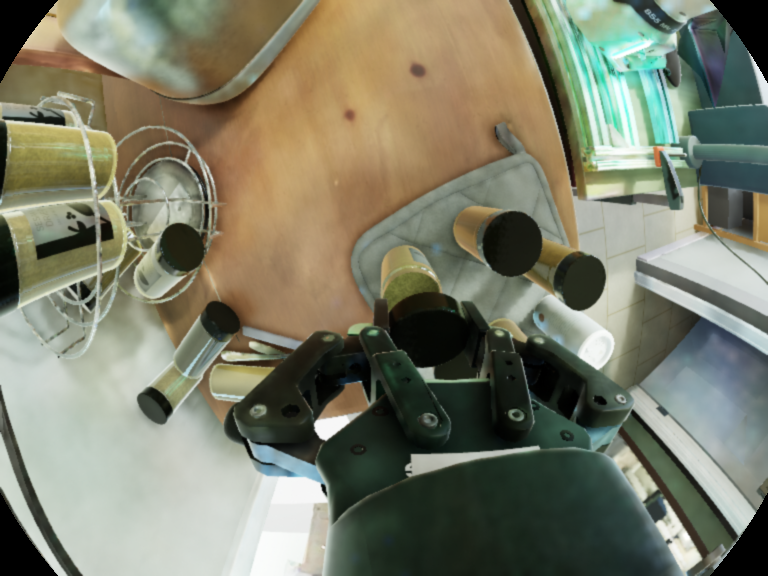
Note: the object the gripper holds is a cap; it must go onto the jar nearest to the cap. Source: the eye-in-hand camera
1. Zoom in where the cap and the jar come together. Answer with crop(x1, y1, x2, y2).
crop(330, 220, 500, 390)
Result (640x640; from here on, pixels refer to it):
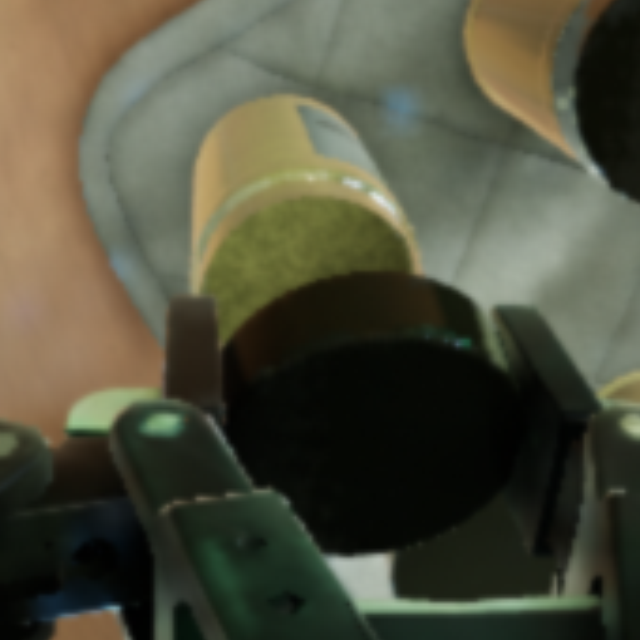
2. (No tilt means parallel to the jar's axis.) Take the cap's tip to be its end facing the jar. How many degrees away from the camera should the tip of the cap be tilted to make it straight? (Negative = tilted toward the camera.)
17.8°
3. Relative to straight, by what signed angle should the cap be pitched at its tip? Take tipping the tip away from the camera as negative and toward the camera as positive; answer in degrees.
-17.8°
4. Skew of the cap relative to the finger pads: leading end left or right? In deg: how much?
Left, 2.6°
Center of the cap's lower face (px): (358, 391)
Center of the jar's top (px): (309, 290)
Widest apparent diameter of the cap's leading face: 303 px
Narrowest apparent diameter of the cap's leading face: 217 px
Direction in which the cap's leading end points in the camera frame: [-0.04, -0.59, 0.81]
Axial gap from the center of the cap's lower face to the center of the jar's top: 43 mm
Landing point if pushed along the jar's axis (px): (330, 288)
